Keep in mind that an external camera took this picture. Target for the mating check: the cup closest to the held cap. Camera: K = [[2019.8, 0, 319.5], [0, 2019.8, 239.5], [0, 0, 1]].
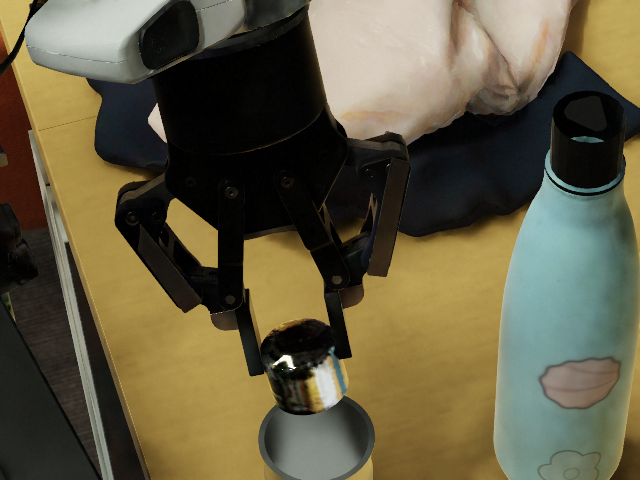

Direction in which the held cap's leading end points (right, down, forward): [0.22, 0.77, 0.60]
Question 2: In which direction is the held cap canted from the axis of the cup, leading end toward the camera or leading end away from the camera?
Toward
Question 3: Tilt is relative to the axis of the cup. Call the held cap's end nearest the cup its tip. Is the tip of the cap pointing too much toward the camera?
Yes
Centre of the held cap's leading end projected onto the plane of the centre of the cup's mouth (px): [313, 428]
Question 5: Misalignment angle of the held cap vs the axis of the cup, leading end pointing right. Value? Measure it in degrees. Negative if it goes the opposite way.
+10
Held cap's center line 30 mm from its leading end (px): [296, 343]
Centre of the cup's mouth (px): [316, 438]
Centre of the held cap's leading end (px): [310, 388]
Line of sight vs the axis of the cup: 35°
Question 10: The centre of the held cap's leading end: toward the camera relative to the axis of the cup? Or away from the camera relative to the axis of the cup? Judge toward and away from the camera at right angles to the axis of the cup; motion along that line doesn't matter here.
Away
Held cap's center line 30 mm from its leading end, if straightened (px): [308, 351]
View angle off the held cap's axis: 49°
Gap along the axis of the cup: 32.7 mm
